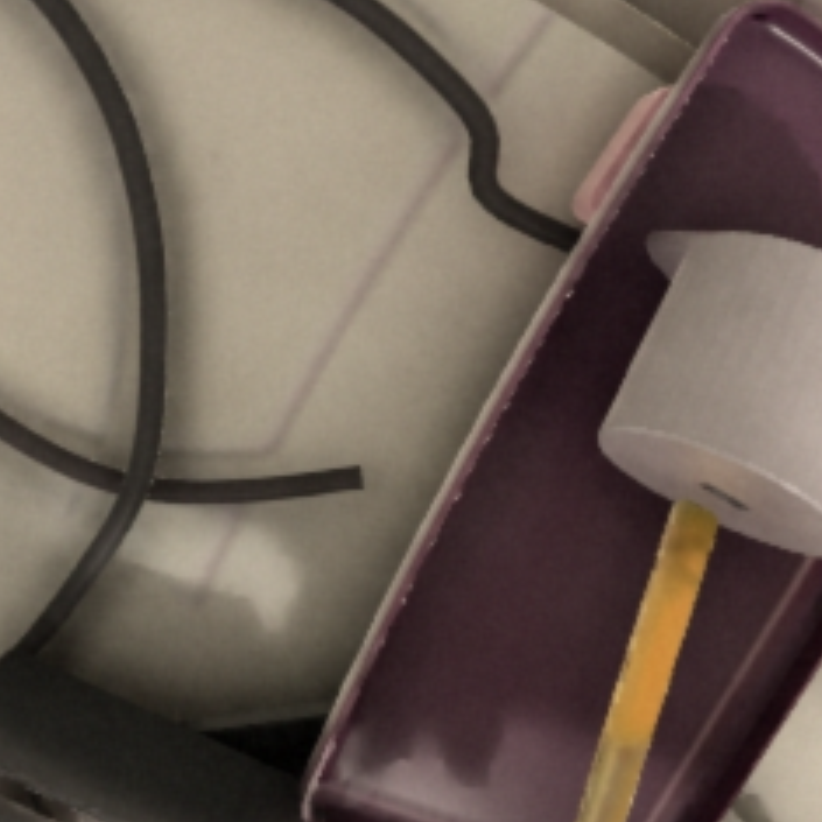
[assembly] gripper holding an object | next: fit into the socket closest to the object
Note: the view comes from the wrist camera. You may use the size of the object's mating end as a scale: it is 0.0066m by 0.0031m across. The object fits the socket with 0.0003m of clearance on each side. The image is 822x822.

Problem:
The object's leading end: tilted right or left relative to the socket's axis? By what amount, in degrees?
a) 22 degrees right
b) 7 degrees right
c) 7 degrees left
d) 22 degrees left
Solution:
c
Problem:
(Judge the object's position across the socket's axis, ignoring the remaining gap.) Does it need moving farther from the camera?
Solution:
No.
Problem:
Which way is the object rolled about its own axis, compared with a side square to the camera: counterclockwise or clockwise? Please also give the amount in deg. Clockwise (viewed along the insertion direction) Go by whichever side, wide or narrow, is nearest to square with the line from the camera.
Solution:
Hard to tell from this view: somewhere between 21 degrees clockwise and 13 degrees counterclockwise. I'd look again from closer, or from another side.
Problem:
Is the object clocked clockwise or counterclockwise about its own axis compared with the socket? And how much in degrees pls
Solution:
Unclear from this view: probably between 11 degrees counterclockwise and 45 degrees counterclockwise. I'd look again from closer, or from another side.
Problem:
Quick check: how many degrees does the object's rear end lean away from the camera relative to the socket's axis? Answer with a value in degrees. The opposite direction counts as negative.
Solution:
-7
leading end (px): (697, 506)
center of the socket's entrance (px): (724, 496)
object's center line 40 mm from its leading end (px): (613, 780)
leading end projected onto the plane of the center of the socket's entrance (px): (702, 496)
